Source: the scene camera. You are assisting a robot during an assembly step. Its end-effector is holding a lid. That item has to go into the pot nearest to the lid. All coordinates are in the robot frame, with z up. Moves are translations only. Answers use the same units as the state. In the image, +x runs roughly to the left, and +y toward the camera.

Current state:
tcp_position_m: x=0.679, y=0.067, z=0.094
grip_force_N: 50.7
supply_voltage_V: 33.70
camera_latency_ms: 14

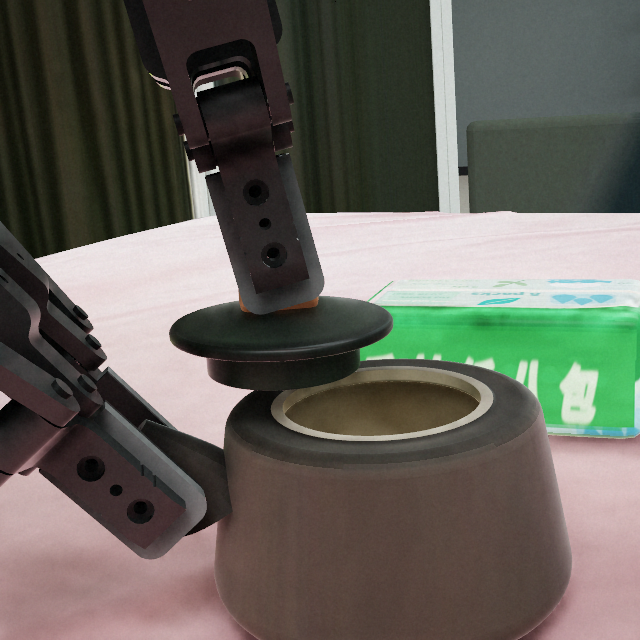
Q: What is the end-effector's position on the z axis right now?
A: 0.094

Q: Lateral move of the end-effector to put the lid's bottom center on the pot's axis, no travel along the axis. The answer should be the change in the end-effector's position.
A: x=-0.026, y=0.003, z=0.000
